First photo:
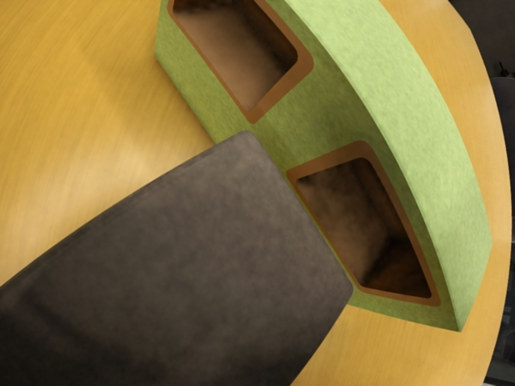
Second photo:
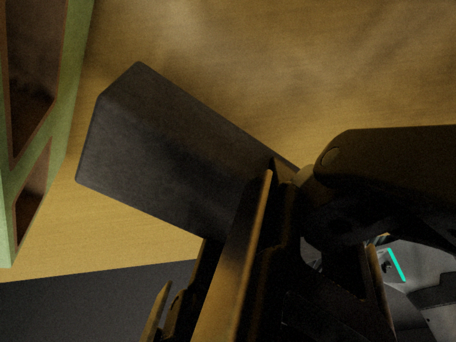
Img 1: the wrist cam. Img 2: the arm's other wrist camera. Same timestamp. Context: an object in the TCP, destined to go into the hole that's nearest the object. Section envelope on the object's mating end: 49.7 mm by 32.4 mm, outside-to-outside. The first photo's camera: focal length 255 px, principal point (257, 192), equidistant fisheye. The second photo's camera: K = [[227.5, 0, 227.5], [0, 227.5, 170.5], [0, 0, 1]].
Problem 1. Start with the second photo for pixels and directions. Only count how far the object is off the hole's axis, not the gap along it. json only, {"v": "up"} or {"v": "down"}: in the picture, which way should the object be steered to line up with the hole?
{"v": "up"}
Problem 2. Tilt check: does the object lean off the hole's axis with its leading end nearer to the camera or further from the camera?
further
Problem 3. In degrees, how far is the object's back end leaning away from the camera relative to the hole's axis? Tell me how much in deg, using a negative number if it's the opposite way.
-9
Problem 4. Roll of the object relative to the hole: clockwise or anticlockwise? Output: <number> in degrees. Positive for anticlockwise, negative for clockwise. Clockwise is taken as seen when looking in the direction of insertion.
0
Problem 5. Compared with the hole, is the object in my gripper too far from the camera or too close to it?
It's too far from the camera.
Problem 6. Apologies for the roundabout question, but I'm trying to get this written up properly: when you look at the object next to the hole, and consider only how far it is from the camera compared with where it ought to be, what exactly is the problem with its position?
It's too far from the camera
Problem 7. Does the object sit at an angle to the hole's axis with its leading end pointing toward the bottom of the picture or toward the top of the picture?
up
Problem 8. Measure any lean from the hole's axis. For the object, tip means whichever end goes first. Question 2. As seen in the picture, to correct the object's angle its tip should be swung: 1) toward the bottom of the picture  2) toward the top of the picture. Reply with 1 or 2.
1
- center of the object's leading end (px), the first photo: (272, 225)
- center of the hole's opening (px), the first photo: (365, 239)
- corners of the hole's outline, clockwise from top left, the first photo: (293, 180), (367, 154), (433, 299), (360, 286)
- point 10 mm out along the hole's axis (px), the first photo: (346, 262)
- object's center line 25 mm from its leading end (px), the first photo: (207, 287)
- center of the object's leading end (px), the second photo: (102, 122)
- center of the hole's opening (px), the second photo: (39, 67)
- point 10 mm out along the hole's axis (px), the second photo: (79, 84)
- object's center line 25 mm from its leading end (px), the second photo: (159, 152)
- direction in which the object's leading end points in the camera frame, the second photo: [-0.82, -0.46, -0.34]
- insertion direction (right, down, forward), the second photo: [-0.83, -0.29, -0.48]
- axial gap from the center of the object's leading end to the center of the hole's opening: 18.5 mm
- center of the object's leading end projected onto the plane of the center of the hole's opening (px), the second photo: (47, 102)
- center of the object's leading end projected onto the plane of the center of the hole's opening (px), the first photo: (314, 188)
